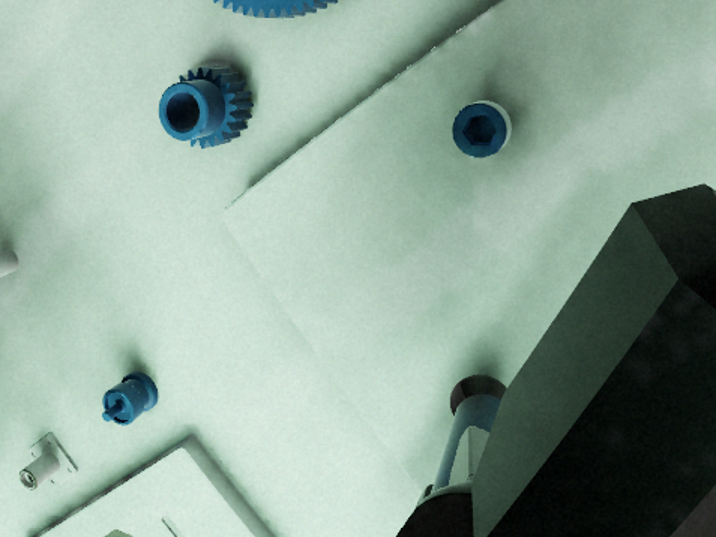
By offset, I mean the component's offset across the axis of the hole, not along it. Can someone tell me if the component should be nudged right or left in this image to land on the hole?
It should be nudged left.

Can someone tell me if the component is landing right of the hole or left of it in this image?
It's landing right of it.

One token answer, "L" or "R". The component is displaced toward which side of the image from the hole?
R

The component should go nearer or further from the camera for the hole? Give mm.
Nearer, 2.7 mm.

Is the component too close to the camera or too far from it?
Too far
